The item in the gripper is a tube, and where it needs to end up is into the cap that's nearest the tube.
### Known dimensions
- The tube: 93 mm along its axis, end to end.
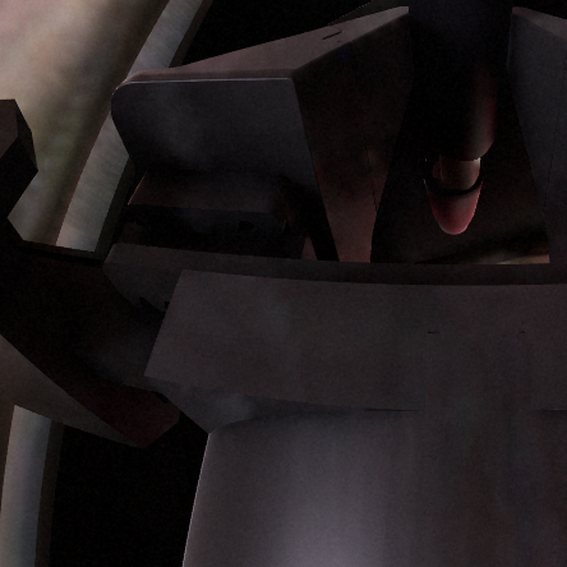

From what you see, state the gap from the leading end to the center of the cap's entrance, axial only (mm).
1.3
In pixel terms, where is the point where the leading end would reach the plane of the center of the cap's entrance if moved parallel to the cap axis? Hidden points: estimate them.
[459, 178]
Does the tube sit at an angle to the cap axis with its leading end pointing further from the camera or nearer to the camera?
Nearer
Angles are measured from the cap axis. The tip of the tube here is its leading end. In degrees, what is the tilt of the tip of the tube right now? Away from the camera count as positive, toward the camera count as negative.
-5°
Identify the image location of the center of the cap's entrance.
[453, 170]
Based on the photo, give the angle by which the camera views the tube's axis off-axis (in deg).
37
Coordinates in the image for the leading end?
[460, 176]
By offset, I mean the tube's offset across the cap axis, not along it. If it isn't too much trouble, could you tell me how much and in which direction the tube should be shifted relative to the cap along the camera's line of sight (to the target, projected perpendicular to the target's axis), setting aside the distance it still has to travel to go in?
3.1 mm away from the camera
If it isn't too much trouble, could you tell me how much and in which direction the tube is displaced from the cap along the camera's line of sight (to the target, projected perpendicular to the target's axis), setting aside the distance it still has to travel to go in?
3.1 mm toward the camera
